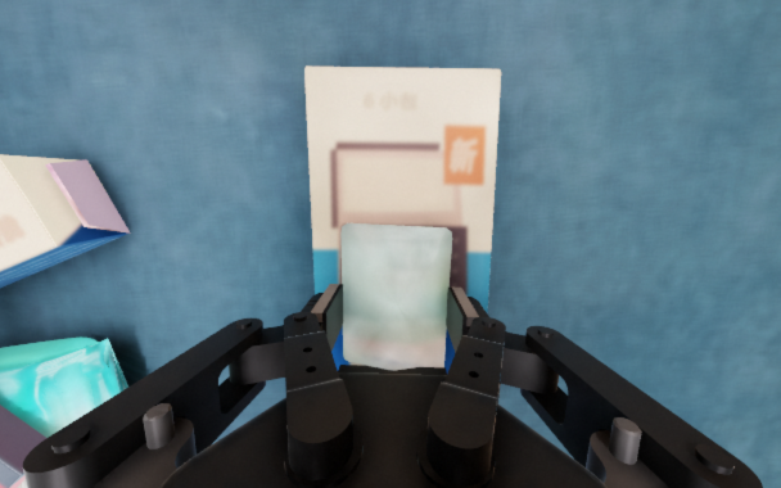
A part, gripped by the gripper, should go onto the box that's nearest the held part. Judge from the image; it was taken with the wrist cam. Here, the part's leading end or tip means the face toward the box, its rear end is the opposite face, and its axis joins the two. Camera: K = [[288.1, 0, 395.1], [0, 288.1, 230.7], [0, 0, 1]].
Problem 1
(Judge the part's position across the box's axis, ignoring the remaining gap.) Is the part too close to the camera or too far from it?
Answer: Too far
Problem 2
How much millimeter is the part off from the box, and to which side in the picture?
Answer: 4.4 mm to the left
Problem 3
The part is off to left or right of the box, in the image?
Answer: Left
